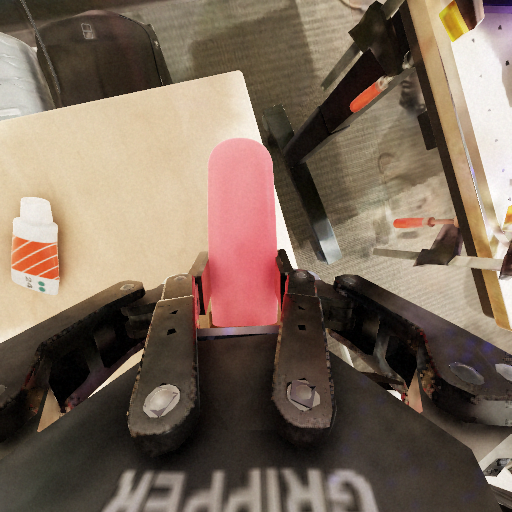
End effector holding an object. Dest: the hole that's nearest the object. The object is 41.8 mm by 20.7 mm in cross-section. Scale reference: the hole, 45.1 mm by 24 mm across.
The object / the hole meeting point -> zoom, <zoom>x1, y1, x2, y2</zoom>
<zoom>100, 120, 410, 430</zoom>
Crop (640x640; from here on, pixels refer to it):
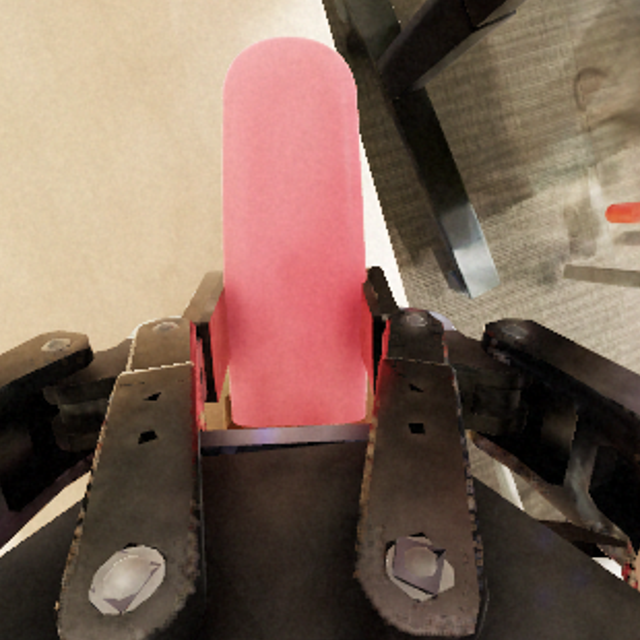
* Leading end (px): (299, 405)
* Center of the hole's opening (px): (293, 405)
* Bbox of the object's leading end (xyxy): [229, 385, 368, 428]
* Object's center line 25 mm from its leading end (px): (297, 336)
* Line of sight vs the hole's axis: 53°
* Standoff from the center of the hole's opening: 1.3 mm
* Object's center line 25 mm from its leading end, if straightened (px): (298, 336)
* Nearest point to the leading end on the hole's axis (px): (292, 401)
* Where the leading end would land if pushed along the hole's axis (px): (299, 408)
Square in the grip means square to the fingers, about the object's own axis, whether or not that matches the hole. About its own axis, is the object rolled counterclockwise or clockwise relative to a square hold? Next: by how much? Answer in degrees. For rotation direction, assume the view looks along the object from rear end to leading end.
0°
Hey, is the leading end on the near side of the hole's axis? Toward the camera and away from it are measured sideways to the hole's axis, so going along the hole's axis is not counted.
Yes
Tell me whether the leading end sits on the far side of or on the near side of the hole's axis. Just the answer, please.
Near side
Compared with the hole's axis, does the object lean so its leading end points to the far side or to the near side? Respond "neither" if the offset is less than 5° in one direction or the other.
neither
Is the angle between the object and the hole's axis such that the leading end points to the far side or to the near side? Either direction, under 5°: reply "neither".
neither
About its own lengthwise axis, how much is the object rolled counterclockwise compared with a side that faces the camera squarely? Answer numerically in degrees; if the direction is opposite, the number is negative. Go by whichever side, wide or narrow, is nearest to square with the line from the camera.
-1
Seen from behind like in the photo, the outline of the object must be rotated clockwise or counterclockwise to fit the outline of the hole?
counterclockwise
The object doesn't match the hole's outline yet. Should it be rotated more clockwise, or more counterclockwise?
It should be rotated more counterclockwise.
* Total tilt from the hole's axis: 1°
